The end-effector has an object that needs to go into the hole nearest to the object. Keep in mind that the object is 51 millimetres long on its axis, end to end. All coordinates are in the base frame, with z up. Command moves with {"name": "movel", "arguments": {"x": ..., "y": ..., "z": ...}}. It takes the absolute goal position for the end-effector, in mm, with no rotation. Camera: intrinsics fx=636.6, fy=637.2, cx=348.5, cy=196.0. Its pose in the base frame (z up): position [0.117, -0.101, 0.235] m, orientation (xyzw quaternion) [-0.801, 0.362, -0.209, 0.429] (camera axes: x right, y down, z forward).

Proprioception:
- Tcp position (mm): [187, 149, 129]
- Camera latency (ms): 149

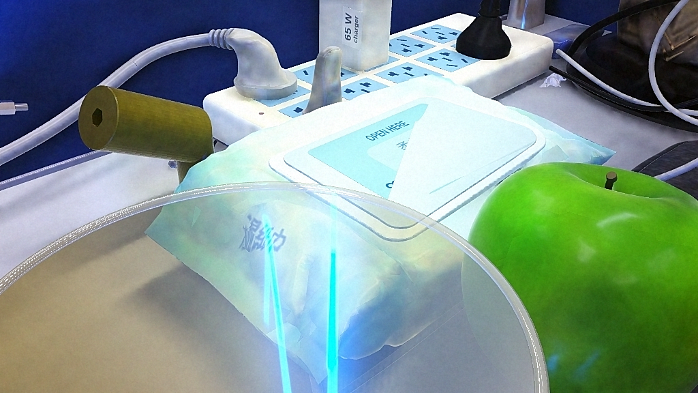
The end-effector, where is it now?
[187, 149, 129]
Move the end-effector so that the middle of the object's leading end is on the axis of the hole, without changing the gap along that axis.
{"name": "movel", "arguments": {"x": 187, "y": 154, "z": 129}}
